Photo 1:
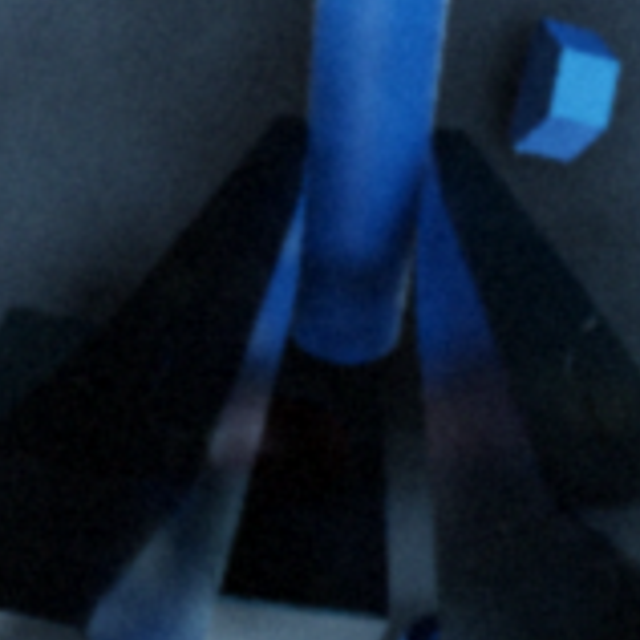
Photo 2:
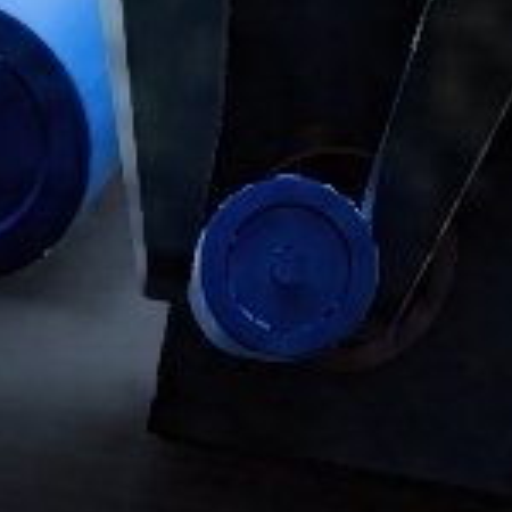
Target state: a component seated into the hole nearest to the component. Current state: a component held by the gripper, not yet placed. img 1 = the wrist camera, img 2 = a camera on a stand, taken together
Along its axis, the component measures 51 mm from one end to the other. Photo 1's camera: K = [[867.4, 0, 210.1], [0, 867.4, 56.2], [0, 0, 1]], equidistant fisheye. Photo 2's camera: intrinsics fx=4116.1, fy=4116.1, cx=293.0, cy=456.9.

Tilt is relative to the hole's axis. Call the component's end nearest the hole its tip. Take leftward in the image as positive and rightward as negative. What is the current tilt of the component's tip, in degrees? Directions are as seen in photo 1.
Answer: -3.9°
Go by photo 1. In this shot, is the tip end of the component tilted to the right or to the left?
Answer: It's tilted to the right.
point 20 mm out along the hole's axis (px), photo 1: [305, 333]
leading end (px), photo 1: [342, 334]
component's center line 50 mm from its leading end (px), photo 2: [289, 268]
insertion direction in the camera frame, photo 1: [-0.10, 0.93, 0.35]
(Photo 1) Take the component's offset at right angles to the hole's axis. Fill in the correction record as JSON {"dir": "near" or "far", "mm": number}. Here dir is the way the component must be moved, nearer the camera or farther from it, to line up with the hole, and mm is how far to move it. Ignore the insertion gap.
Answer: {"dir": "near", "mm": 5.0}
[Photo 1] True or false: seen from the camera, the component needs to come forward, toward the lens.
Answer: True
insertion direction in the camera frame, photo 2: [0.03, -0.03, 1.00]
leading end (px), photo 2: [265, 282]
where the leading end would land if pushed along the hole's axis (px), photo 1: [321, 425]
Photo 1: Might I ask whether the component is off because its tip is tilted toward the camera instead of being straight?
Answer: No
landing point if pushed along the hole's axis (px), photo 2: [272, 284]
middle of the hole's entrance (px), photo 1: [283, 441]
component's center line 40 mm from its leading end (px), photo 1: [375, 55]
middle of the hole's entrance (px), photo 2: [334, 248]
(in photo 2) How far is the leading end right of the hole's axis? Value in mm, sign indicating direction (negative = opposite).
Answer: -6.0
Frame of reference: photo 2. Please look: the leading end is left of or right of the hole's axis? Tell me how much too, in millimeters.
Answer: left, 6.0 mm
